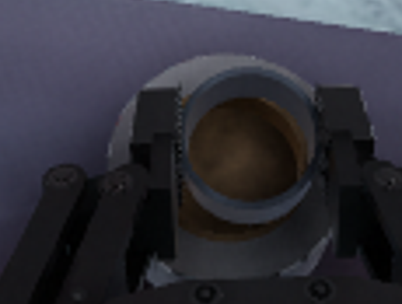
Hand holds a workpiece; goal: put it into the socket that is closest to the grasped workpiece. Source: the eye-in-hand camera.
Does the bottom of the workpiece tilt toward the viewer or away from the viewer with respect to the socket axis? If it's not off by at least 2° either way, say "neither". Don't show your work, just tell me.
away
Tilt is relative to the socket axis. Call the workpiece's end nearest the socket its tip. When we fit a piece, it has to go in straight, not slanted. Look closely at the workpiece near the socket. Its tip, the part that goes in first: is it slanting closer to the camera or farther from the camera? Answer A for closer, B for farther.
B
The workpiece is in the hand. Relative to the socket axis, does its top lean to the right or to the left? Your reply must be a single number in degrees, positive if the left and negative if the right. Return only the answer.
1
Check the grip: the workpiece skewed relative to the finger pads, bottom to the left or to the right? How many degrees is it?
0°
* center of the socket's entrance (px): (228, 159)
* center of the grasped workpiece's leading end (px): (248, 154)
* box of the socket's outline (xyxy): [153, 92, 302, 234]
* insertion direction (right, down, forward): [-0.03, 0.55, 0.83]
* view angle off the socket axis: 21°
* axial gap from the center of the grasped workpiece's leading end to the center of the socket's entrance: 3.9 mm
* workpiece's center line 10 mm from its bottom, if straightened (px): (250, 136)
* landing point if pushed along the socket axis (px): (247, 160)
